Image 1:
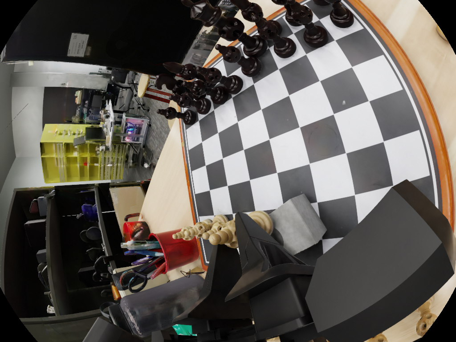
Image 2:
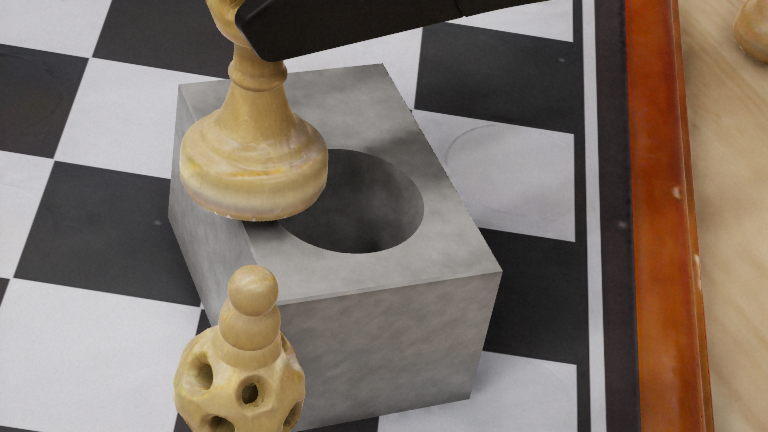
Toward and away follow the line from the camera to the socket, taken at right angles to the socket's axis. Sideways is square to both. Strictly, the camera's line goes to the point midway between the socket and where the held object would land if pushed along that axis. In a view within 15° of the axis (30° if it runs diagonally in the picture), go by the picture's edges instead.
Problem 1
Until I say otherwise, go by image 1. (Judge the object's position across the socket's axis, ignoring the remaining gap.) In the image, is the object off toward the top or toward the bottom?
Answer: Top
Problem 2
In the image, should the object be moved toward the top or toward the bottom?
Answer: Bottom
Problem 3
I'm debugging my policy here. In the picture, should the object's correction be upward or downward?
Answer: Downward
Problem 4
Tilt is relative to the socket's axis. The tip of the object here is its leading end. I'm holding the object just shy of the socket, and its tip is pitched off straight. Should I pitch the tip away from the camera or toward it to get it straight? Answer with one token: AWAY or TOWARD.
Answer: TOWARD
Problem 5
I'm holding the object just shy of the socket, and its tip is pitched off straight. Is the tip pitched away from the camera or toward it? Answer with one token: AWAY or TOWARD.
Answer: AWAY
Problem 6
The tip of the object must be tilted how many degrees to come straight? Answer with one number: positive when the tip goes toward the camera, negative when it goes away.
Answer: +8°
